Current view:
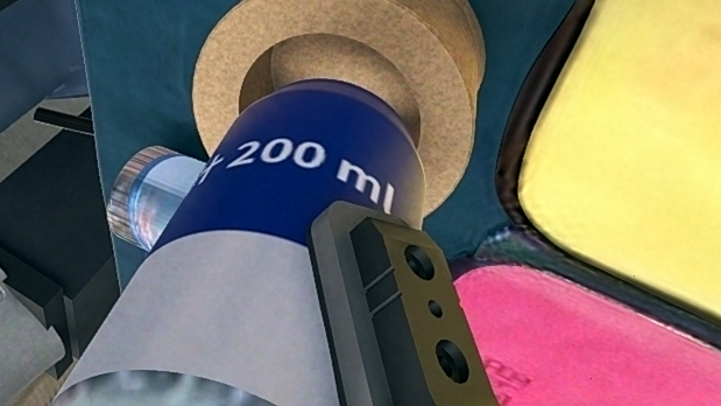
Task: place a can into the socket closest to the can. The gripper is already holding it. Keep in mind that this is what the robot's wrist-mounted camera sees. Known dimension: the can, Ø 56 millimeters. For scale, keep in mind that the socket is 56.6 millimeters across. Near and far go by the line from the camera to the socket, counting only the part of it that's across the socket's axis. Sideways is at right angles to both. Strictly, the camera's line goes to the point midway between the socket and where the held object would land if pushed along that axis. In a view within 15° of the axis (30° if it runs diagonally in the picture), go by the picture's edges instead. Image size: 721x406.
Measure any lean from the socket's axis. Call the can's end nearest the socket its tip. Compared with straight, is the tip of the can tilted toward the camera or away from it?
The tip is tilted 2° toward the camera.
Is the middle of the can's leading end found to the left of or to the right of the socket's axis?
right
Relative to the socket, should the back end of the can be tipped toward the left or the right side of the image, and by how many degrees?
Toward the left side, 2 degrees
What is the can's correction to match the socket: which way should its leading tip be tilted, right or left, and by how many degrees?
Right, 2 degrees
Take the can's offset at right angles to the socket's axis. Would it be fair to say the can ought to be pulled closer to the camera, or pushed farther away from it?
pulled
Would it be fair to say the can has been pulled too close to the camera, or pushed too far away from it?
pushed
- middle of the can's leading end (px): (329, 155)
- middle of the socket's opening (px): (327, 120)
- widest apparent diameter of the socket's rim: 187 px
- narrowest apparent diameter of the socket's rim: 160 px
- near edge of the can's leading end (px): (361, 87)
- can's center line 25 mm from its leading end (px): (309, 211)
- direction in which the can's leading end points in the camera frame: [0.20, -0.44, 0.87]
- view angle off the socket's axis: 31°
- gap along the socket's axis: 0.0144 m
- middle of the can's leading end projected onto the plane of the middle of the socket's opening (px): (340, 130)
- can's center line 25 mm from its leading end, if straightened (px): (307, 207)
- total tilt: 3°
